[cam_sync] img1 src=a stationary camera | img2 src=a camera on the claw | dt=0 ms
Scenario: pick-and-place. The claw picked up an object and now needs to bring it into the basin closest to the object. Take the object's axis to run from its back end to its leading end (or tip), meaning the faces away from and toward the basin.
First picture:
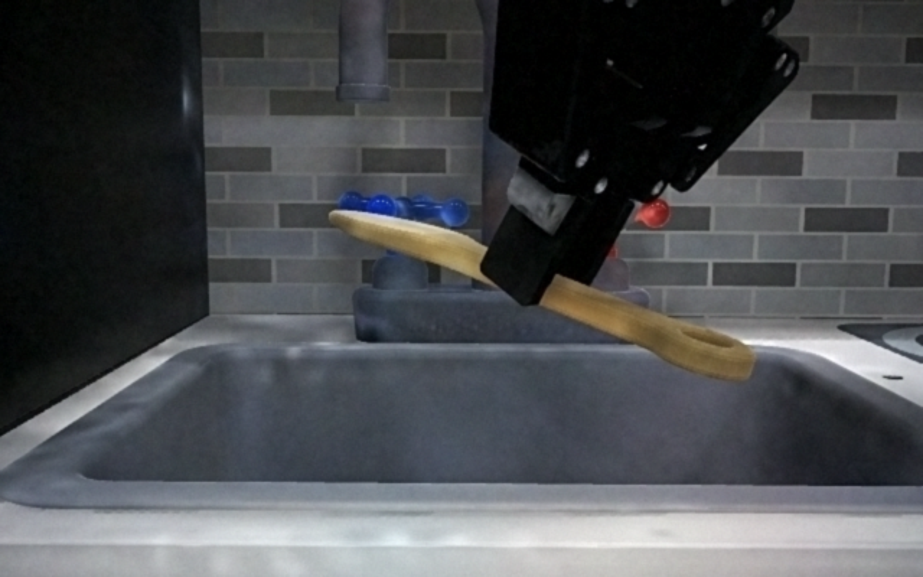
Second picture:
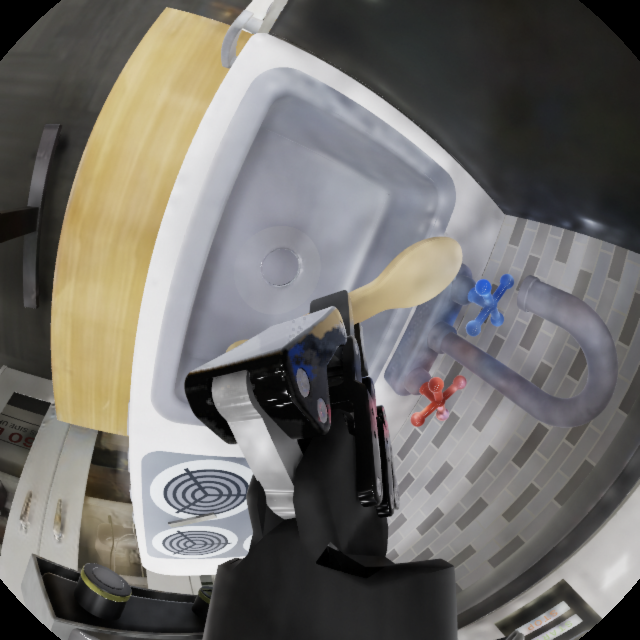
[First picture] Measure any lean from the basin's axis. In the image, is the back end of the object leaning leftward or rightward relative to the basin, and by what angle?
Rightward, 14°
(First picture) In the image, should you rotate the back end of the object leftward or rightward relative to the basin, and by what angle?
Leftward, 14°
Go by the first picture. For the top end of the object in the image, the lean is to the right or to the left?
right
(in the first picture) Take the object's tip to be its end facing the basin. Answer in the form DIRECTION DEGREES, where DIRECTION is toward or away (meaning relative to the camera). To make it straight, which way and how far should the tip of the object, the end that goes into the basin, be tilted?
toward 4
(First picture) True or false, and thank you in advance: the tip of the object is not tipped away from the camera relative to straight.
False
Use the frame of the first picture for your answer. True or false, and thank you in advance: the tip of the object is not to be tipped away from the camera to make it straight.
True
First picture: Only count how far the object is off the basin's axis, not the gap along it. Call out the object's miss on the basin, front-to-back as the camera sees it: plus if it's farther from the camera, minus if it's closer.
+1.9 mm
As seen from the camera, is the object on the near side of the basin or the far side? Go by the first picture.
far
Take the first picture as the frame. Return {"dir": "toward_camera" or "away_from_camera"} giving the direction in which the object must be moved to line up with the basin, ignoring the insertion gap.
{"dir": "toward_camera"}
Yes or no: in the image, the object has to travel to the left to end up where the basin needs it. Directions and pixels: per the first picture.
No
